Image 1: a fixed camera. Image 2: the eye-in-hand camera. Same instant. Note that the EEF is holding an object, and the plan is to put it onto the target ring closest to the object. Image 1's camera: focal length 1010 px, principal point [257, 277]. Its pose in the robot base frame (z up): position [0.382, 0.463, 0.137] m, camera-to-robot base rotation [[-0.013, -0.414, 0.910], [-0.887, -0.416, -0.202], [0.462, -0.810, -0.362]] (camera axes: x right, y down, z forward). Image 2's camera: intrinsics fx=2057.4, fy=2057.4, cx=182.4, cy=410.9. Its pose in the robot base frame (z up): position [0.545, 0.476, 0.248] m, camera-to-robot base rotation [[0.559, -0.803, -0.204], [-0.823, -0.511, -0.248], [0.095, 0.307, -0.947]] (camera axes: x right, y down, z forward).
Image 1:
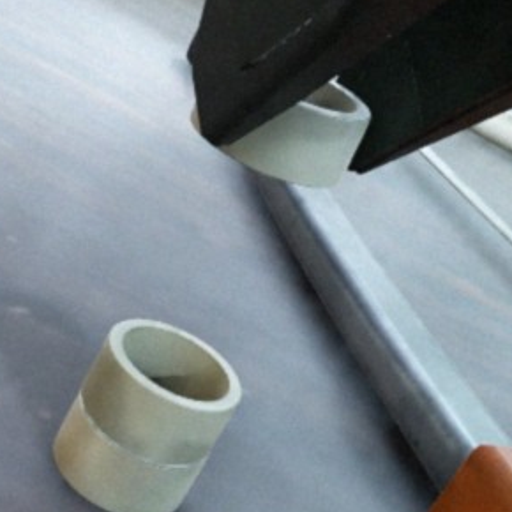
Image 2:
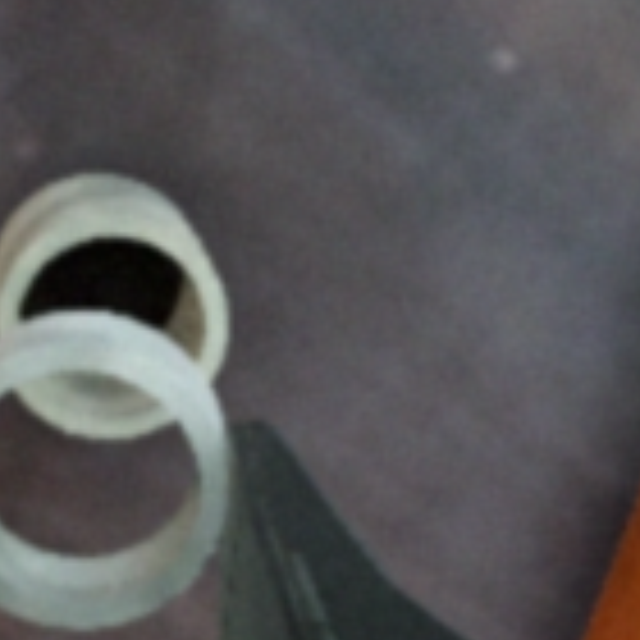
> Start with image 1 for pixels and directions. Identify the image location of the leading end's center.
[265, 147]
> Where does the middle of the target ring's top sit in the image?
[176, 362]
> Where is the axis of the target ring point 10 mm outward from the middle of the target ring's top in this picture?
[207, 307]
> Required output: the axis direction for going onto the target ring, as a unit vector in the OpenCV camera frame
[-0.46, 0.81, 0.36]
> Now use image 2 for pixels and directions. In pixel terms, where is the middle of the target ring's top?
[111, 328]
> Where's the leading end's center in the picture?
[83, 448]
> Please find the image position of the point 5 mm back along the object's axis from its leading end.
[80, 469]
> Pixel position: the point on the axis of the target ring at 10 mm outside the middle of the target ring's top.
[118, 359]
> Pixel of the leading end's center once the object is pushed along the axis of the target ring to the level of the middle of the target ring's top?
[64, 323]
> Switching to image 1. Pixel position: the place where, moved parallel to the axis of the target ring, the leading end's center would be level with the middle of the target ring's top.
[151, 358]
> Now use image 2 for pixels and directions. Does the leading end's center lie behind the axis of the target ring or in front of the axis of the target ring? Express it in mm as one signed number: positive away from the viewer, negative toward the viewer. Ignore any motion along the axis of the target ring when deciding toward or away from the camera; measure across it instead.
-1
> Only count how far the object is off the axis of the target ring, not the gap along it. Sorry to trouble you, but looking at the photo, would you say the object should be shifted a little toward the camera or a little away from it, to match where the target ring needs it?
away
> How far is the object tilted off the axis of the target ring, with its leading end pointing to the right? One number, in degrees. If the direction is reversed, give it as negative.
4
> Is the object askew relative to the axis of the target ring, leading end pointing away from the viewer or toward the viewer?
Away
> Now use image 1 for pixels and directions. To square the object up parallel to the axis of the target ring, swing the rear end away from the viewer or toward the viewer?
Away
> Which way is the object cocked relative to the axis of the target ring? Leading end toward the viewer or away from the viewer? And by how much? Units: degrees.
Away, 2°
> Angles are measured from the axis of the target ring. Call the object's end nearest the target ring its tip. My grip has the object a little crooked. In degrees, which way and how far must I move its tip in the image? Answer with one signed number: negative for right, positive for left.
5°
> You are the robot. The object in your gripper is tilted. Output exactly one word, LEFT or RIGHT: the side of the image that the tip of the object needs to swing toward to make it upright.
LEFT
